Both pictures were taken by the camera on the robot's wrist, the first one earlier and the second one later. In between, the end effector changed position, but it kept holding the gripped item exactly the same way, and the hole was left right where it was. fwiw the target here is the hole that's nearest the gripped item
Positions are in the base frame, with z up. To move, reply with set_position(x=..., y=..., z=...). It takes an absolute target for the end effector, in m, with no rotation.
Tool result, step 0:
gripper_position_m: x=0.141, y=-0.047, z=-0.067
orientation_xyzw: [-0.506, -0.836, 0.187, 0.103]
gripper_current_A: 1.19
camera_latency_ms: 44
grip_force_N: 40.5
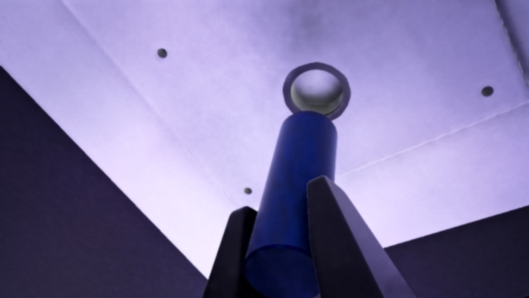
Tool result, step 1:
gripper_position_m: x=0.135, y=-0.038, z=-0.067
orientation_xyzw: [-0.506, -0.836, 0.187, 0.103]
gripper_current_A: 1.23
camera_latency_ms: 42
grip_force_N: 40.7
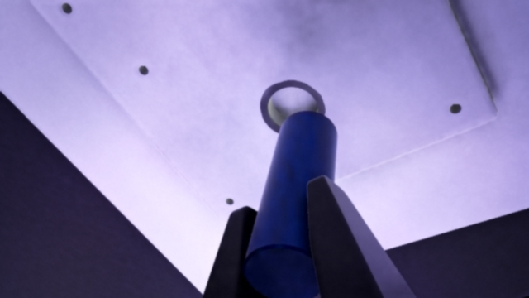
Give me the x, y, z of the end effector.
x=0.135, y=-0.038, z=-0.067
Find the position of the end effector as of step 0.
x=0.141, y=-0.047, z=-0.067
